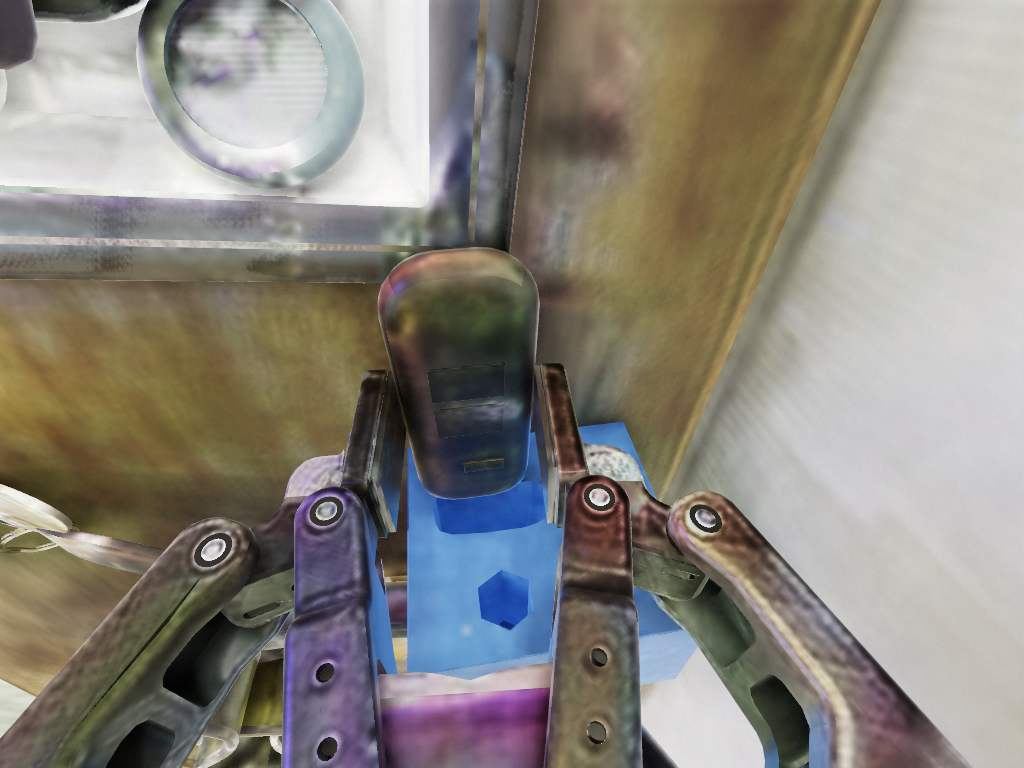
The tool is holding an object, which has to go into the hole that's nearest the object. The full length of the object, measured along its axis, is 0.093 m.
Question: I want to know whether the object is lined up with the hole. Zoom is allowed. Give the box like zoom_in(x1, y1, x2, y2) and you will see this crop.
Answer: zoom_in(320, 210, 840, 730)
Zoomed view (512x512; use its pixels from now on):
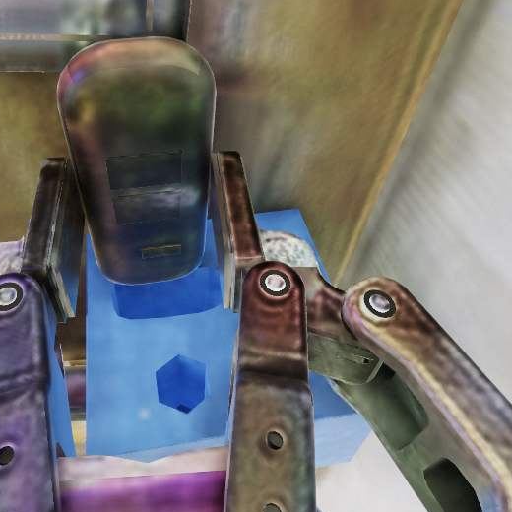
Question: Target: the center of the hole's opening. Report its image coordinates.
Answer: (169,293)
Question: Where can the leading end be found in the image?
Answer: (152,272)
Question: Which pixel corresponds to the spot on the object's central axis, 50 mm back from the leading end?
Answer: (144,181)
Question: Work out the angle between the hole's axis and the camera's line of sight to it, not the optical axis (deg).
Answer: 33°
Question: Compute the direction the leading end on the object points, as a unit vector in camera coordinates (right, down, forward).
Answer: [-0.01, 0.66, 0.75]
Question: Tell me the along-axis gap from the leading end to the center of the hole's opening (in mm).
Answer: 3 mm
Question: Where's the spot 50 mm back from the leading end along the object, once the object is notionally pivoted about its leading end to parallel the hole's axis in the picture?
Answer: (142,167)
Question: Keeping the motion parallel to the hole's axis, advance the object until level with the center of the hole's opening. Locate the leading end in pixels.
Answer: (153,277)
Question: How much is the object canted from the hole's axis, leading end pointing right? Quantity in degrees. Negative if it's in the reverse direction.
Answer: 0
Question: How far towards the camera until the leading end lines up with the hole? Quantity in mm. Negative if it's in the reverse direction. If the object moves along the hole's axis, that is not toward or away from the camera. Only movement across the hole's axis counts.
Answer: 7
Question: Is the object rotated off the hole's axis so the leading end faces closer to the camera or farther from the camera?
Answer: Farther
